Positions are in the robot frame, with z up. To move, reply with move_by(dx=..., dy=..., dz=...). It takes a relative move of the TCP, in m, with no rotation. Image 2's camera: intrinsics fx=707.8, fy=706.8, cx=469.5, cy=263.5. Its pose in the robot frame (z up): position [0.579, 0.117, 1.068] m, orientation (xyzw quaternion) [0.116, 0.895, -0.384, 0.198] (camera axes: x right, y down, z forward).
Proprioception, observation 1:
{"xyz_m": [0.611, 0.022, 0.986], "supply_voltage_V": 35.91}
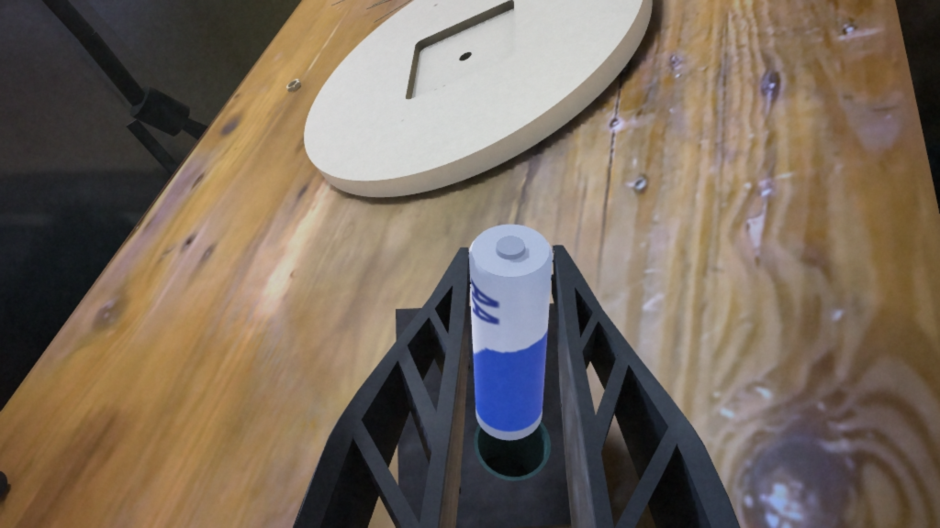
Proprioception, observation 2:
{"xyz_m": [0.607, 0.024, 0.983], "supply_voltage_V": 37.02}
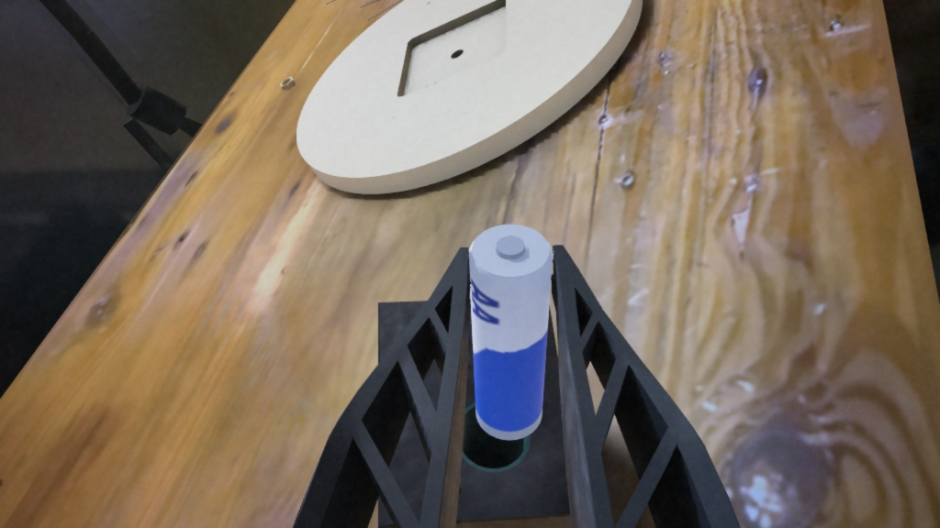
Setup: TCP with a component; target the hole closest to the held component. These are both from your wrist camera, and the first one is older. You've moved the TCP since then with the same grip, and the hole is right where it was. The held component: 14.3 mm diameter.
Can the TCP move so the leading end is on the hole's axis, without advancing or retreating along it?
move_by(dx=0.002, dy=0.000, dz=0.001)
